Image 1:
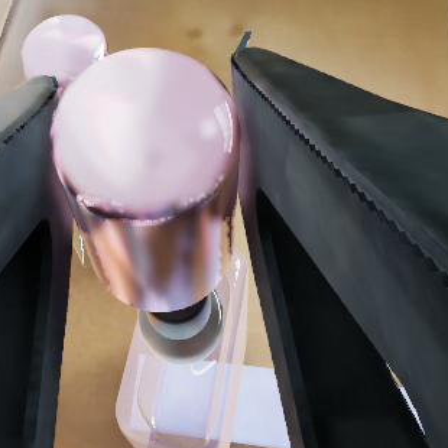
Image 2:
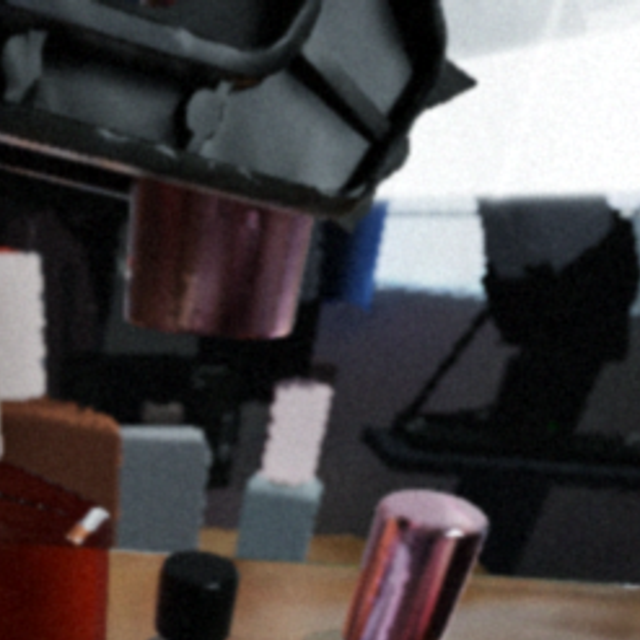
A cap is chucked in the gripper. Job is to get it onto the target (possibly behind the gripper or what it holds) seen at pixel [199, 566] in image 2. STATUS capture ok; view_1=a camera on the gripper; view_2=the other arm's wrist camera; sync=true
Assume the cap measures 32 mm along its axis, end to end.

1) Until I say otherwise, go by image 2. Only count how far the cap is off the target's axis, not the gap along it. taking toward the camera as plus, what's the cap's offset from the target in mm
+0.9 mm
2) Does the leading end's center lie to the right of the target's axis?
no
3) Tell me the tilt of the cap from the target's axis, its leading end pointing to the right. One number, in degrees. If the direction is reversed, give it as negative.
0
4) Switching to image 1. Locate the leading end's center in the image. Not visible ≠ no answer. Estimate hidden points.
(160, 235)
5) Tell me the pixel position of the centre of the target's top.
(174, 286)
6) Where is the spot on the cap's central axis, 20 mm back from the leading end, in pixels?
(150, 167)
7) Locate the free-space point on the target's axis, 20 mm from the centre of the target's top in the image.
(165, 242)
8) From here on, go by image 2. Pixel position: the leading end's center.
(207, 324)
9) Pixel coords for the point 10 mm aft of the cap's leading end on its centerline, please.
(219, 219)
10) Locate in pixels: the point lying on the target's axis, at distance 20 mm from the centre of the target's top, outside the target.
(219, 422)
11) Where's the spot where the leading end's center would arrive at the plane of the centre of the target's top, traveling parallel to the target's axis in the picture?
(178, 566)
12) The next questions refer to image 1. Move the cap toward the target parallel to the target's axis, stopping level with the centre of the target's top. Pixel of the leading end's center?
(175, 305)
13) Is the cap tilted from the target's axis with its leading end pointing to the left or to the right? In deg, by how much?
1 degree left
